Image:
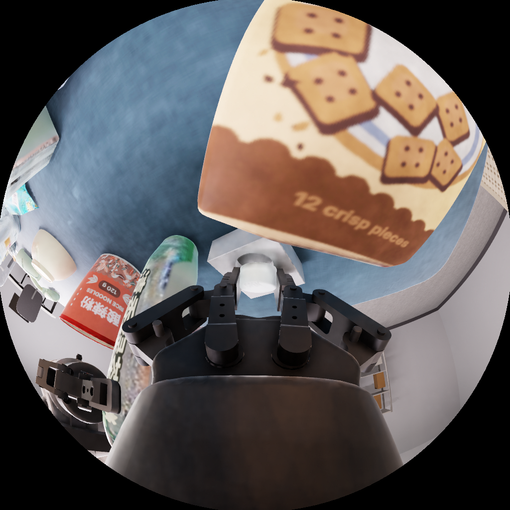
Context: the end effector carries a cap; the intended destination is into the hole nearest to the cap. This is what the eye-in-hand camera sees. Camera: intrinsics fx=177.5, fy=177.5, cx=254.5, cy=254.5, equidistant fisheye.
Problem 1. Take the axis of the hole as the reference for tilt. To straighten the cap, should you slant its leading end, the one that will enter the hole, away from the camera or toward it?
away
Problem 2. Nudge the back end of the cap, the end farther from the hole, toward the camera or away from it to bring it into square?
Toward the camera
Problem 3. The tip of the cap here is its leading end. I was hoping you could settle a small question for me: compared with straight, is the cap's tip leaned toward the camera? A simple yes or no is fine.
Yes
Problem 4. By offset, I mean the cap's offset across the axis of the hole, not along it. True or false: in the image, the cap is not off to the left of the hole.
True
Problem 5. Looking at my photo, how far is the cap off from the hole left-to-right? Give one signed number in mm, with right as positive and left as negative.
+3.5 mm
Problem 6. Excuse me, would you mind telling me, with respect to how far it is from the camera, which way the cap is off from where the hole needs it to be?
Too near the camera
